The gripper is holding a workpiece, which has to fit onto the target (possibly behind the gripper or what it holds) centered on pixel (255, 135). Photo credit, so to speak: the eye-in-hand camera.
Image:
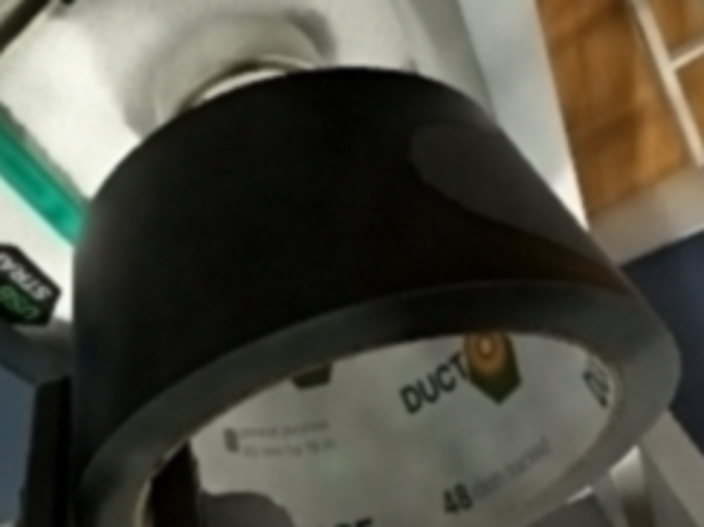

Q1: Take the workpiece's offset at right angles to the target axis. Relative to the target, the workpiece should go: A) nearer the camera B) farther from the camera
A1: A
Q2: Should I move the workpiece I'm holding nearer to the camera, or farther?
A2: I should move it nearer.
